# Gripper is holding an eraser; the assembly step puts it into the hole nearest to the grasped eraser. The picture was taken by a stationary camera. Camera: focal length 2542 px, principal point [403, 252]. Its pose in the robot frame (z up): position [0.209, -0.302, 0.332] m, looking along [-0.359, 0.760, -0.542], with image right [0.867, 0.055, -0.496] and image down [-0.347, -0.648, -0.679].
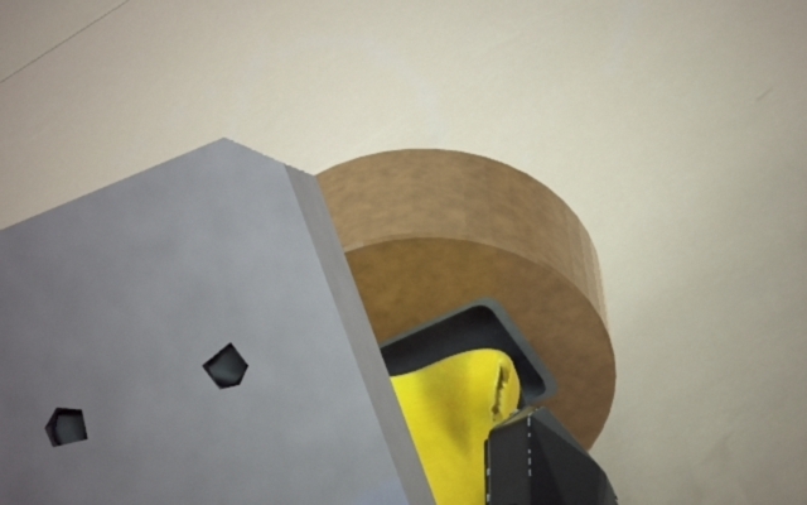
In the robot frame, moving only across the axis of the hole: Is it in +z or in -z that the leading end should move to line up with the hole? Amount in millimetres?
0 mm
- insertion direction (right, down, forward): [-0.03, -0.61, 0.79]
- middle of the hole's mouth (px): [423, 388]
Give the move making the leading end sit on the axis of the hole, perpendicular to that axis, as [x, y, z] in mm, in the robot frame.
[0.0, 0.0, -0.1]
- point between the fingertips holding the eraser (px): [409, 462]
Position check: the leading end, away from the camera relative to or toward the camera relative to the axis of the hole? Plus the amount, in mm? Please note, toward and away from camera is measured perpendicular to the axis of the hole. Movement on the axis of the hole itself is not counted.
0 mm
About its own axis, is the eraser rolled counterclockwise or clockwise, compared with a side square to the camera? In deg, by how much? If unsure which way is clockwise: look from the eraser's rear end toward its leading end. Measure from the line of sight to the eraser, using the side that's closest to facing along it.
counterclockwise, 12 degrees
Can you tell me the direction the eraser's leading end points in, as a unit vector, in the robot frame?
[-0.15, 0.99, -0.04]
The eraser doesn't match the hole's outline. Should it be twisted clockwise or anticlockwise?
anticlockwise
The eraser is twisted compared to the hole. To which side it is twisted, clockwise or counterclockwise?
Clockwise
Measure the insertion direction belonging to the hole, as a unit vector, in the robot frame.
[-0.10, 0.99, 0.00]
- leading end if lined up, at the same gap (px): [424, 411]
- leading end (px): [424, 410]
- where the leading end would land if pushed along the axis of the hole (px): [423, 388]
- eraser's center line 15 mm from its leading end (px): [430, 464]
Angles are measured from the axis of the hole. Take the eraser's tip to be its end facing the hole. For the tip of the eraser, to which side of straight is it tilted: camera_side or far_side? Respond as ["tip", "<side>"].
["tip", "far_side"]
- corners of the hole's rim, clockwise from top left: [295, 386], [487, 300], [550, 390], [362, 472]
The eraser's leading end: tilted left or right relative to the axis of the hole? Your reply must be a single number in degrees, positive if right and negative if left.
-2
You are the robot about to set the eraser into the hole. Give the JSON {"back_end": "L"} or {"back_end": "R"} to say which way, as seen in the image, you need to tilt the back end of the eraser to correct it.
{"back_end": "L"}
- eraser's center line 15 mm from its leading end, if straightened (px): [427, 468]
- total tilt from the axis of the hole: 4 degrees
